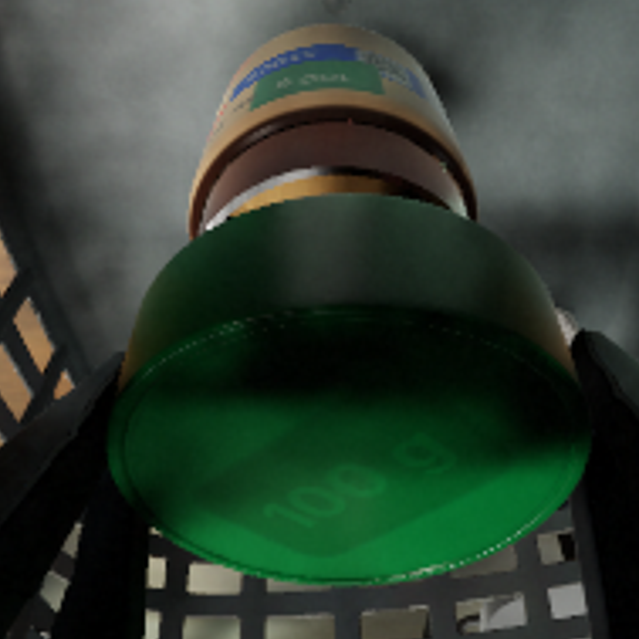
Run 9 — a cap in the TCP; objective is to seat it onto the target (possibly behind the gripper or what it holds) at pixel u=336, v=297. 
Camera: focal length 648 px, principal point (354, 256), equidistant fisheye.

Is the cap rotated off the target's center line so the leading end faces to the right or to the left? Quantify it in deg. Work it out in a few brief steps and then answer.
Leading end at (347, 378)
20 mm back along its center line: (350, 485)
If it were straight, that would be at (352, 485)
The difference has a component of 2.6 px to the left
At about 7.41 px/mm, that's 2.6 / 7.41 = 0.4 mm
Its back end leans asin(0.4 / 20) = 1° that way, so its leading end points to the right
Final answer: Right, 1°

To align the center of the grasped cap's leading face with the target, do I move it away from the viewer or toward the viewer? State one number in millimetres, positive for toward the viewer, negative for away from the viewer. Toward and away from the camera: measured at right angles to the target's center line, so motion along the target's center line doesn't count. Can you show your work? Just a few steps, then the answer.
Leading end at (347, 378), target at (336, 297)
Gap along the axis ≈ 29.7 mm
Pushed straight on, it lands at (341, 263)
Its miss has a component of 33.8 px toward the viewer
Scale that way ≈ 4.0 px/mm
Offset = 33.8 / 4.0 = 8.4 mm
Final answer: -8.4

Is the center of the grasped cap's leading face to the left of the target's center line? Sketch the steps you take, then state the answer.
Leading end at (347, 378), target at (336, 297)
Gap along the axis ≈ 29.7 mm
Pushed straight on, it lands at (341, 263)
Its miss has a component of 6.6 px to the right
Scale that way ≈ 5.13 px/mm
Offset = 6.6 / 5.13 = 1.3 mm
Final answer: No
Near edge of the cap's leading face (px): (340, 192)
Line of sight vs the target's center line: 40°
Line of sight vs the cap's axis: 47°
